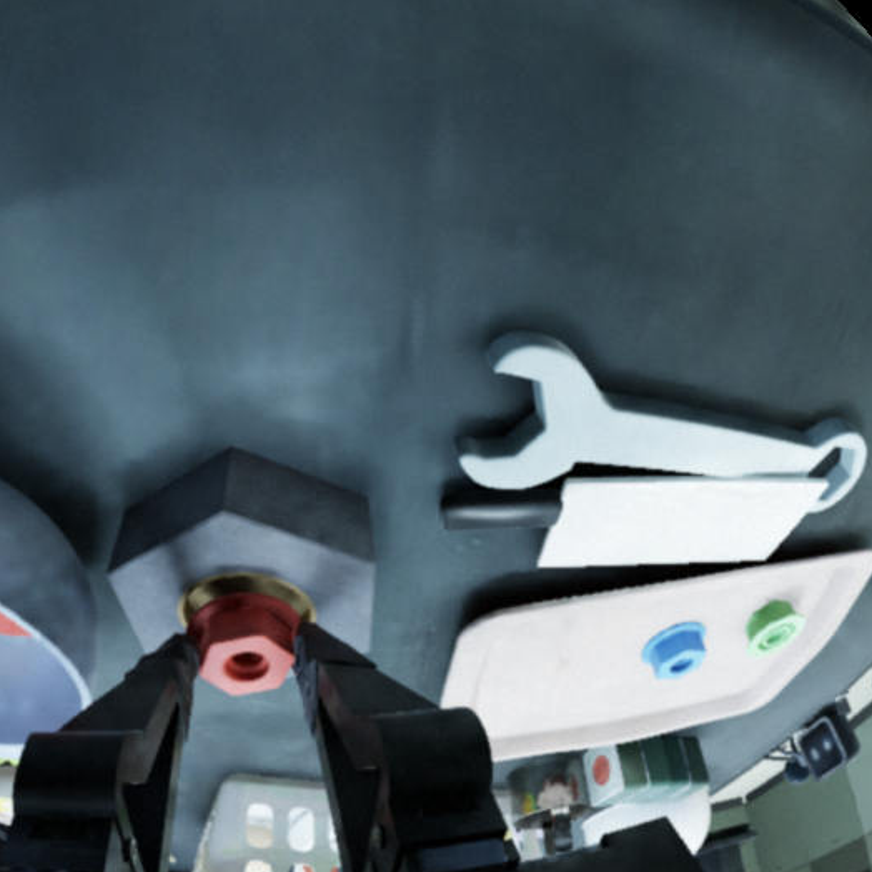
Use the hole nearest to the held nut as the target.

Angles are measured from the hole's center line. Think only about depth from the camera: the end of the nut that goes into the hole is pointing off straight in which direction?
Away from the camera
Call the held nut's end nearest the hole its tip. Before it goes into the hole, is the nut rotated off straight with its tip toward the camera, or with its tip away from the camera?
It's rotated with its tip away from the camera.
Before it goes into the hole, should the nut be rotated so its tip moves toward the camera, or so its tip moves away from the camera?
It should be rotated so its tip moves toward the camera.
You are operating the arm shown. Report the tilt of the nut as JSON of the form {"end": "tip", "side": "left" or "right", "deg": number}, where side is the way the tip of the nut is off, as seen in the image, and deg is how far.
{"end": "tip", "side": "left", "deg": 6}
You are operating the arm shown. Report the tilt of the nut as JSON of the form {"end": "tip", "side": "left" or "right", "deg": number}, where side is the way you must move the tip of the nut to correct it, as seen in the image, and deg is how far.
{"end": "tip", "side": "right", "deg": 6}
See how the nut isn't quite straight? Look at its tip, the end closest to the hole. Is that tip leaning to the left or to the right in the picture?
Left
